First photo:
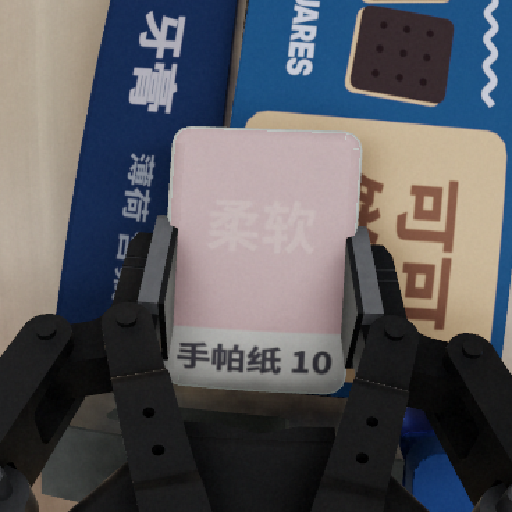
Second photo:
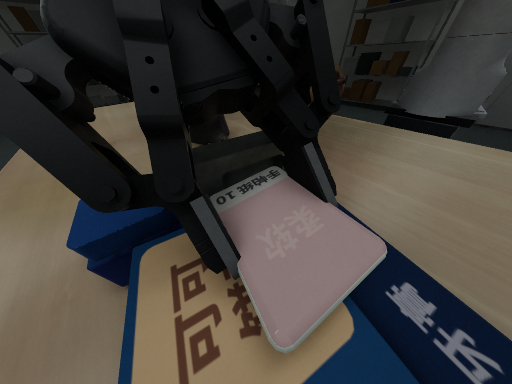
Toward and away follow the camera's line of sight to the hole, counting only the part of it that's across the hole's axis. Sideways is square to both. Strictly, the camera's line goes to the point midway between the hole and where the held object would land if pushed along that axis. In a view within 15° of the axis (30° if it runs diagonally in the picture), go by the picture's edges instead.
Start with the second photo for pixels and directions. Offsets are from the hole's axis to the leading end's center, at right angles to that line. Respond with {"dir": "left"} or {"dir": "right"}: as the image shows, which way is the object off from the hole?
{"dir": "left"}
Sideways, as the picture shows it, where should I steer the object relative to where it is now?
Further right
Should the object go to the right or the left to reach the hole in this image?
The right
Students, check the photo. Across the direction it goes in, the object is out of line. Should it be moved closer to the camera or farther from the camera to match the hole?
Farther
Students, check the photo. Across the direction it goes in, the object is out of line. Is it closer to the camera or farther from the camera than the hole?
Closer
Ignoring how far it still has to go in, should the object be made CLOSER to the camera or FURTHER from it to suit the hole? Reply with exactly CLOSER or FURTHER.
FURTHER
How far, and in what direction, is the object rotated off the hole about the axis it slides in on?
7 degrees counterclockwise
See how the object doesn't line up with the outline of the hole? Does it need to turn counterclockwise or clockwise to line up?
clockwise
